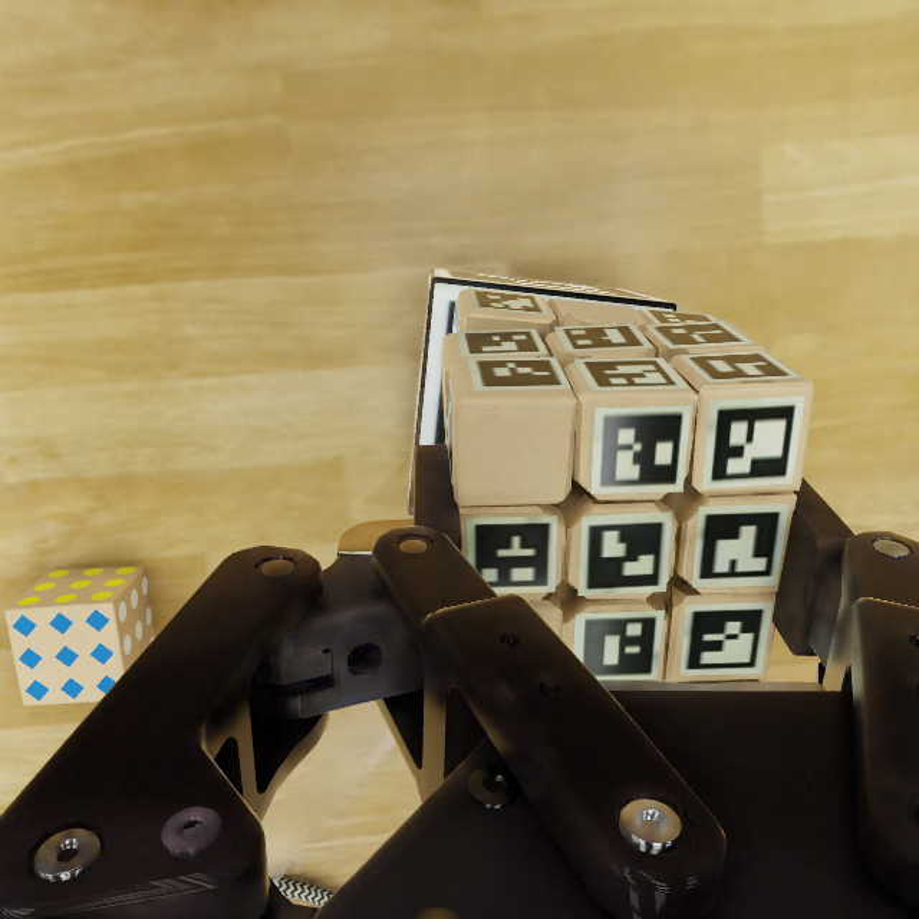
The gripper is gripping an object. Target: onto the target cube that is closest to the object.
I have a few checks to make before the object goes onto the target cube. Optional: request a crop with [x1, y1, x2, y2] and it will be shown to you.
[300, 220, 830, 750]
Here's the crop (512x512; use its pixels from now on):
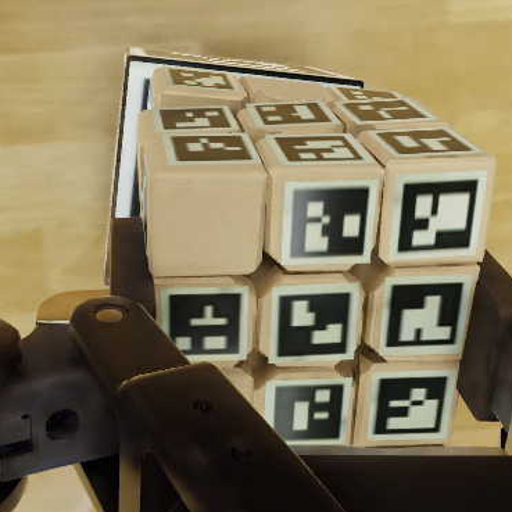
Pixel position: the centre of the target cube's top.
(231, 186)
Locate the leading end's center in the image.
(261, 197)
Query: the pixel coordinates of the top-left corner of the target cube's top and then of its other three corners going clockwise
(125, 53), (366, 80), (327, 308), (102, 287)
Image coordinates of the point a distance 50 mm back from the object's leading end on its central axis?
(300, 305)
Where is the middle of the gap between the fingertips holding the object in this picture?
(281, 256)
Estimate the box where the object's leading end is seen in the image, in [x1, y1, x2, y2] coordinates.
[126, 63, 411, 313]
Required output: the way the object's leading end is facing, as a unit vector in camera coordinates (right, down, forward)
[-0.02, -0.42, 0.91]
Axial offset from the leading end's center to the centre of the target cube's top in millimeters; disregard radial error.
Hard to tell from nearly end-on: probably 5 to 26 mm. A look from the side would settle it.
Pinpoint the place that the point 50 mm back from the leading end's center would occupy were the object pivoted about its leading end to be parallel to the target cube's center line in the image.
(307, 256)
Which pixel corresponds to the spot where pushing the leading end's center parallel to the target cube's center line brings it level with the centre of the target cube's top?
(255, 189)
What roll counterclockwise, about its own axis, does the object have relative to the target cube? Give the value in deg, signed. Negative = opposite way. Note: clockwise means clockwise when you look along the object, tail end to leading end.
0
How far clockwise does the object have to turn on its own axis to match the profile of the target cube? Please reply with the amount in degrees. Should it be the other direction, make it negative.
0
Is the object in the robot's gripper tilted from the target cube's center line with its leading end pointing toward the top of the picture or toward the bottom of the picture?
Up
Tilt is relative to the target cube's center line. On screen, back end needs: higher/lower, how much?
Higher, 11°
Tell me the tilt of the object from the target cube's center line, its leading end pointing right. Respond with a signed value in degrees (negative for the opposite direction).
1
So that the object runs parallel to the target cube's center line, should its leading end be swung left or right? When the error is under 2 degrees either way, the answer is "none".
none
